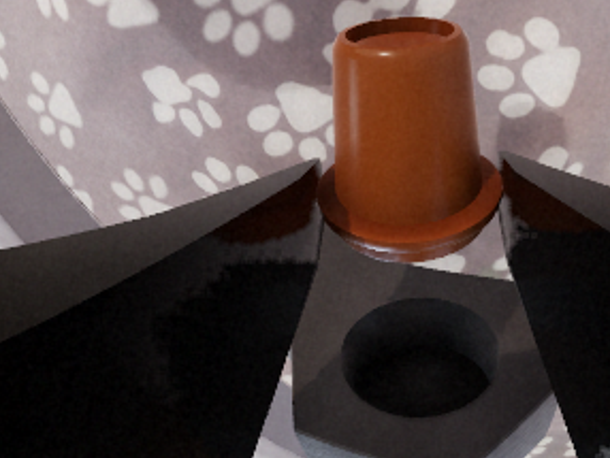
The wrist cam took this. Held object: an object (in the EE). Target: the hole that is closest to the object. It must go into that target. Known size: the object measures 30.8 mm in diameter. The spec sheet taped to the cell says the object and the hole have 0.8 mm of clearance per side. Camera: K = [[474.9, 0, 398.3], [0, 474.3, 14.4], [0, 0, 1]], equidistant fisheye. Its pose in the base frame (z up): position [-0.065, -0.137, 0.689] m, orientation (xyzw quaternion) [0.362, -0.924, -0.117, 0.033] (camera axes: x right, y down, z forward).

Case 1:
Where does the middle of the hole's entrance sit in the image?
(419, 352)
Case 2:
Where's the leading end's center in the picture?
(410, 213)
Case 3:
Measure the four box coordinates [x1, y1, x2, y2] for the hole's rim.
[340, 297, 499, 417]
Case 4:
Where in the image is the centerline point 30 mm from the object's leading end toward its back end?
(400, 46)
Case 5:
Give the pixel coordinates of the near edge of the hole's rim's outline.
(423, 417)
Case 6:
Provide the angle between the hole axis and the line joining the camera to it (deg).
35°
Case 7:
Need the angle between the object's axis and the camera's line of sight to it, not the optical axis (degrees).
53°
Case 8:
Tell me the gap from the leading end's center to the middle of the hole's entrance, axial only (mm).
34.4 mm
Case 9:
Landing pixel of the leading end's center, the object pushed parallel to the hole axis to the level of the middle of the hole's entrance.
(417, 334)
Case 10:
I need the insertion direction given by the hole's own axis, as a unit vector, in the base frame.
[-0.71, 0.70, 0.00]
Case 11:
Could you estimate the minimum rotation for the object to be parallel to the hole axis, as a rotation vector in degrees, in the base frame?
[-1, -1, -1]
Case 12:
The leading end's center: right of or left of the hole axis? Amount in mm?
left, 0.4 mm
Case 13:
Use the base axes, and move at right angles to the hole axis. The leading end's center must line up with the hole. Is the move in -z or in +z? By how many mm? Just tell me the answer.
+z, 5.0 mm
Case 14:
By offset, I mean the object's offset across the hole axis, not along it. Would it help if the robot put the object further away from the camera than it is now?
No
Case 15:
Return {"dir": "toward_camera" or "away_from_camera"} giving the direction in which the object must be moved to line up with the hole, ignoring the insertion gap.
{"dir": "toward_camera"}
